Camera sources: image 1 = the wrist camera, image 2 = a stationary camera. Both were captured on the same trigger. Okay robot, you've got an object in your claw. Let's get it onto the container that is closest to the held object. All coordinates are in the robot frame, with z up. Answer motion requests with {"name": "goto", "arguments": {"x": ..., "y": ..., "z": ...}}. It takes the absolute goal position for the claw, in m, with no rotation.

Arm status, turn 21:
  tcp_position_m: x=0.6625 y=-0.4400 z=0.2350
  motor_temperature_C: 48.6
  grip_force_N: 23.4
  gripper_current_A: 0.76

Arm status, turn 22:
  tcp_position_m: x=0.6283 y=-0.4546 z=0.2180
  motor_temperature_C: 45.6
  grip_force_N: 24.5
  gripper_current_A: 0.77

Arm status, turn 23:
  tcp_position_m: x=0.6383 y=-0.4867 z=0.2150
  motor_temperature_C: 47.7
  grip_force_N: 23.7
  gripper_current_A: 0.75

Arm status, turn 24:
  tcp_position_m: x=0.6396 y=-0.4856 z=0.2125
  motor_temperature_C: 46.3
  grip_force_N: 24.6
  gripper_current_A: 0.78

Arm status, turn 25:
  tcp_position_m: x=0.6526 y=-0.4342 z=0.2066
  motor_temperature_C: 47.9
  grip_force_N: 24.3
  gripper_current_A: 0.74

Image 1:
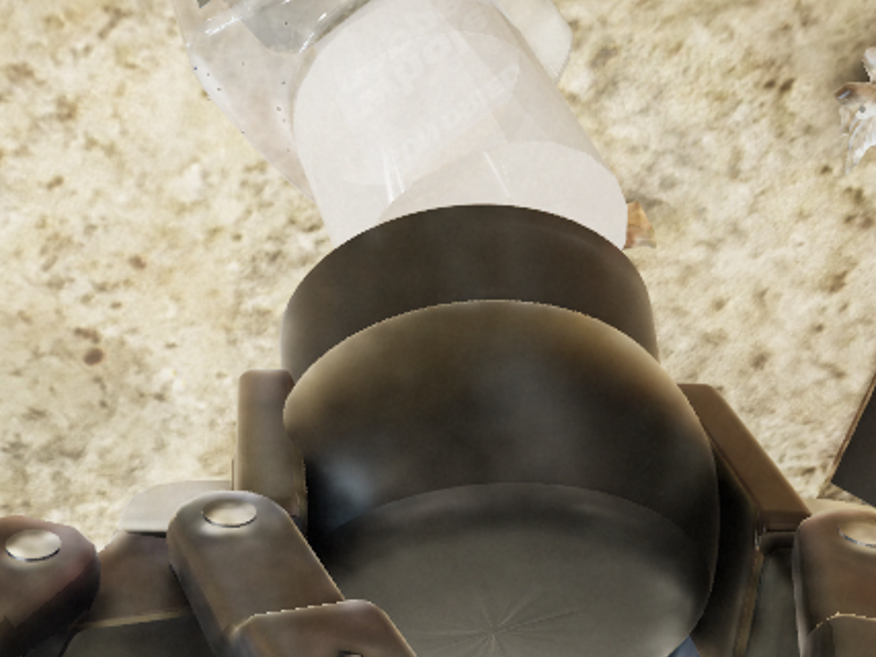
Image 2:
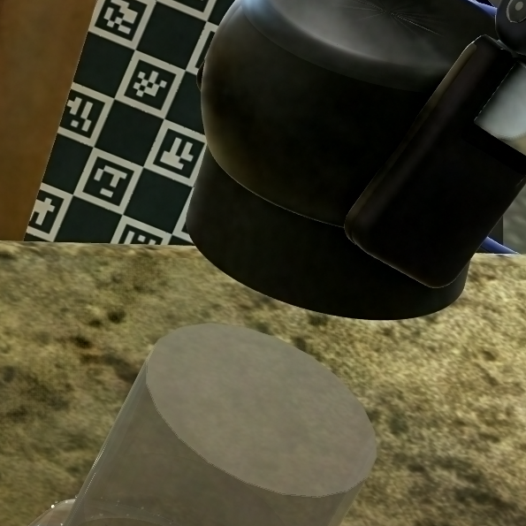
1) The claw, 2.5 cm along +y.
{"name": "goto", "arguments": {"x": 0.6526, "y": -0.4092, "z": 0.2066}}

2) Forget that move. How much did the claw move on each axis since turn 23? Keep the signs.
x=0.0143 y=0.0525 z=-0.0084

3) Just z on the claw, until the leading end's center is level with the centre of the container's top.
{"name": "goto", "arguments": {"x": 0.6526, "y": -0.4342, "z": 0.1829}}
